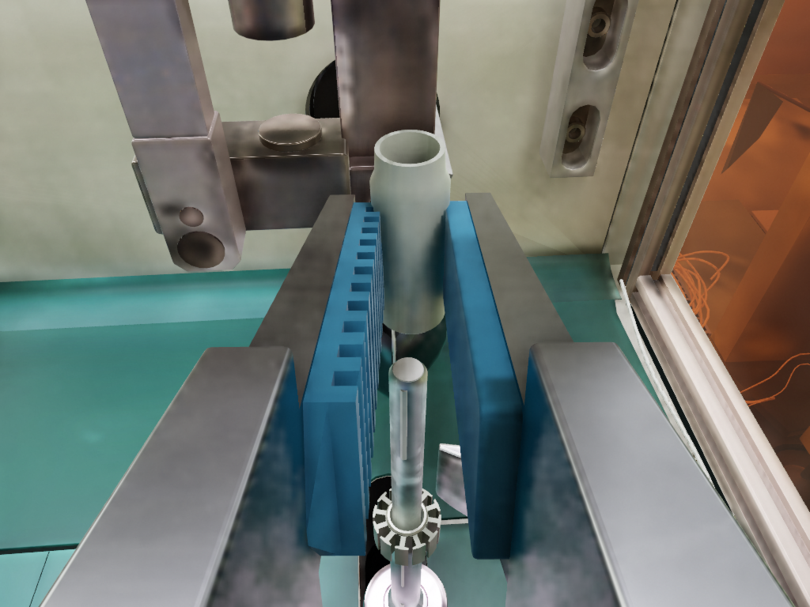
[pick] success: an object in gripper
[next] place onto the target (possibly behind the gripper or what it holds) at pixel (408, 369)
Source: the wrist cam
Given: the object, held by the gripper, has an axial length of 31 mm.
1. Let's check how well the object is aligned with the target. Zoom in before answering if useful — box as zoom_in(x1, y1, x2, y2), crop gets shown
zoom_in(230, 200, 550, 520)
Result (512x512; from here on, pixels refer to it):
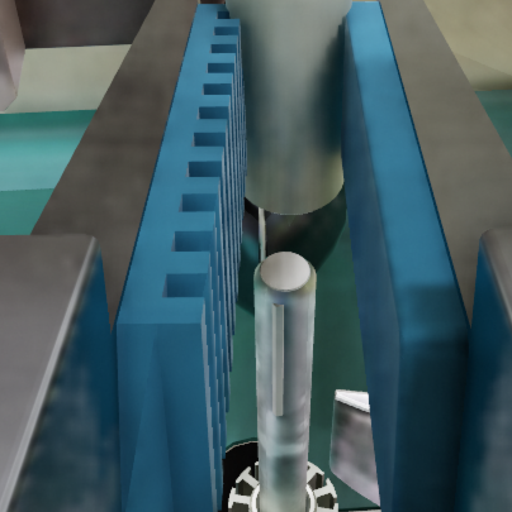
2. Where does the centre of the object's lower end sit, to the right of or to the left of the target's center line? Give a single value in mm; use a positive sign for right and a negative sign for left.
0.5
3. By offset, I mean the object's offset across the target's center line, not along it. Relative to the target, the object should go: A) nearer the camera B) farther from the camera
B
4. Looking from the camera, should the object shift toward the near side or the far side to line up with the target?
Far side
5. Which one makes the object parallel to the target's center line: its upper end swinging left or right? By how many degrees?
1.1° right
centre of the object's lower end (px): (290, 178)
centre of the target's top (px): (285, 270)
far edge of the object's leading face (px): (291, 141)
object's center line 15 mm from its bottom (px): (289, 65)
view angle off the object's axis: 44.3°
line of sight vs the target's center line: 39.2°
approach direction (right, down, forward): [0.00, 0.71, 0.70]
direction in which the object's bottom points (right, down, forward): [0.02, 0.71, 0.71]
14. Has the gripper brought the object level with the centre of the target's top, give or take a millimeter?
no
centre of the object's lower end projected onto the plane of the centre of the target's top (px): (289, 285)
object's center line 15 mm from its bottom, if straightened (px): (292, 64)
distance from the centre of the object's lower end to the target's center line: 2.3 mm
